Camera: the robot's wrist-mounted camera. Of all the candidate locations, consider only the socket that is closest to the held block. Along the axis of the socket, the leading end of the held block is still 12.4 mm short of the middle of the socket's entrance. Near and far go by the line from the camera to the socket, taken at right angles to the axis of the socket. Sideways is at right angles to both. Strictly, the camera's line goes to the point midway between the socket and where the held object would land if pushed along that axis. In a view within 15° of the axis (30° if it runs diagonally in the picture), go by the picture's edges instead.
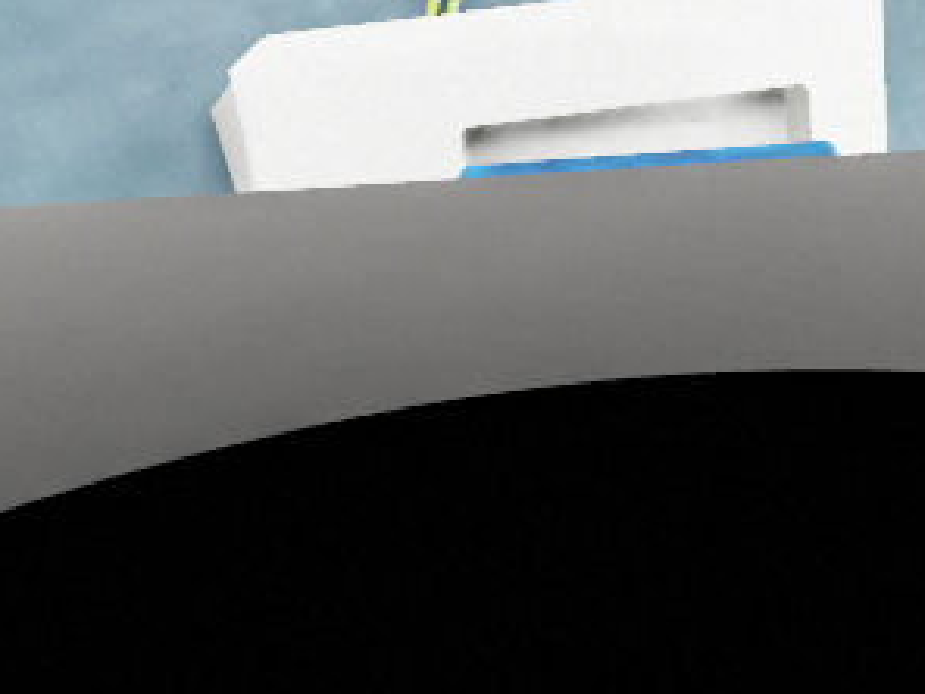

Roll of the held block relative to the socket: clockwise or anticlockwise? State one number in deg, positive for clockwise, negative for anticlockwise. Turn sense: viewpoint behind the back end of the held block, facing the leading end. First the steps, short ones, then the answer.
Across its leading end, its midline runs from (485, 323) to (837, 300)
Matched to the socket, that would run from (485, 323) to (837, 299)
So it's rolled about 0°
Answer: 0
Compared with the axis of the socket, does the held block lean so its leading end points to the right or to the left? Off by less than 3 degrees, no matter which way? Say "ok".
right
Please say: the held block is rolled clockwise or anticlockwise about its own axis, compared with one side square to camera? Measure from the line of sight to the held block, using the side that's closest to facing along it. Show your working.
Across its leading end, its midline runs from (485, 323) to (837, 300)
Square to the camera, that would run from (483, 314) to (837, 308)
So it's rolled about 3° anticlockwise
Answer: anticlockwise
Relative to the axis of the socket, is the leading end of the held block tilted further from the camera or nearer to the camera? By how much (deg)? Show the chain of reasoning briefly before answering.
Leading end at (660, 311)
10 mm back along its center line: (660, 344)
If it were straight, that would be at (669, 334)
The difference has a component of 7.0 px further from the camera
At about 5.37 px/mm, that's 7.0 / 5.37 = 1.3 mm
Its back end leans asin(1.3 / 10) = 7° that way, so its leading end points nearer to the camera
Answer: nearer, 7 degrees
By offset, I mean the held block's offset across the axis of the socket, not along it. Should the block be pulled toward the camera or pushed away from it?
pulled
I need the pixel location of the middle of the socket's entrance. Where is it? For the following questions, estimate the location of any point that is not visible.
(654, 270)
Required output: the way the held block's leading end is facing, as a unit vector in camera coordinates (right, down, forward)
[0.00, -0.49, 0.87]
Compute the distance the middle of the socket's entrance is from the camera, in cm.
21.6 cm
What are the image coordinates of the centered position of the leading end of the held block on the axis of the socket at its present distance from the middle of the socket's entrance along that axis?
(664, 294)
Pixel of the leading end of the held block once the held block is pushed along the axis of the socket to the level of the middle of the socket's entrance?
(649, 286)
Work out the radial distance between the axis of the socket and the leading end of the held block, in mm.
3.3 mm
